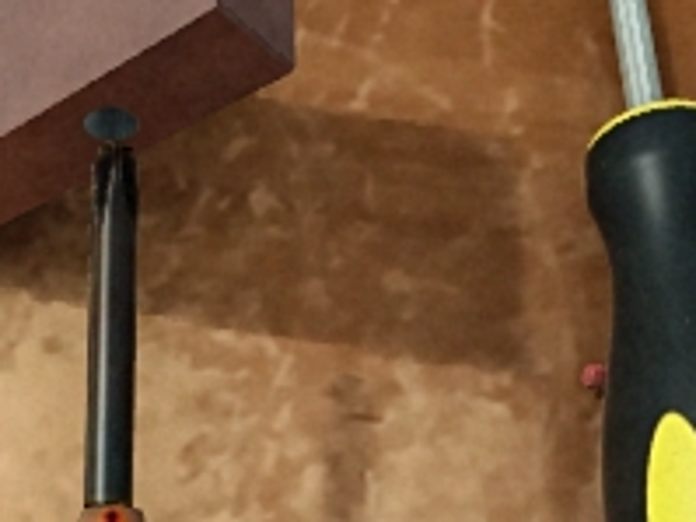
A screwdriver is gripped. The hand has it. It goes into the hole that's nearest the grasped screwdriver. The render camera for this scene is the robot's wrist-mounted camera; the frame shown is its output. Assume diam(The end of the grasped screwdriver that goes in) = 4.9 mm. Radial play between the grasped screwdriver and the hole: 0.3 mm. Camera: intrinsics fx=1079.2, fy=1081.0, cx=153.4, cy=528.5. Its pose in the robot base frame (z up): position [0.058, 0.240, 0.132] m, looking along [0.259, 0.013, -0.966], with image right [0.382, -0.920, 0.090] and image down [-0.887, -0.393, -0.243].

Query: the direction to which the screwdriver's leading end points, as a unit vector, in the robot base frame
[0.92, 0.37, 0.10]
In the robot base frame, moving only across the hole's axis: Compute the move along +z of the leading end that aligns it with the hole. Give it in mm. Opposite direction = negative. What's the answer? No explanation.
-2.2
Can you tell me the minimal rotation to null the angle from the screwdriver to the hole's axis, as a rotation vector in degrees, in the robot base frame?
[-2, 5, 0]
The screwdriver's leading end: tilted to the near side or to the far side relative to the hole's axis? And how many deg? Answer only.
Near side, 6°
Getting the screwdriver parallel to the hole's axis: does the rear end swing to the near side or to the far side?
Near side
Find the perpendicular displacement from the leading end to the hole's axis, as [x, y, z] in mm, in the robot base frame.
[-0.2, 0.5, -2.2]
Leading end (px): (116, 146)
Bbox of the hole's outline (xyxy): [84, 108, 137, 140]
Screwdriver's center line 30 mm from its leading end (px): (108, 435)
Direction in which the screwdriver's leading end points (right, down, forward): [0.02, -0.99, 0.15]
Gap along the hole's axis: 4.0 mm
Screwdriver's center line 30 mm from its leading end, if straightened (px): (108, 426)
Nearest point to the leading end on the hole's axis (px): (110, 158)
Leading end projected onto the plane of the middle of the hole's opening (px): (117, 111)
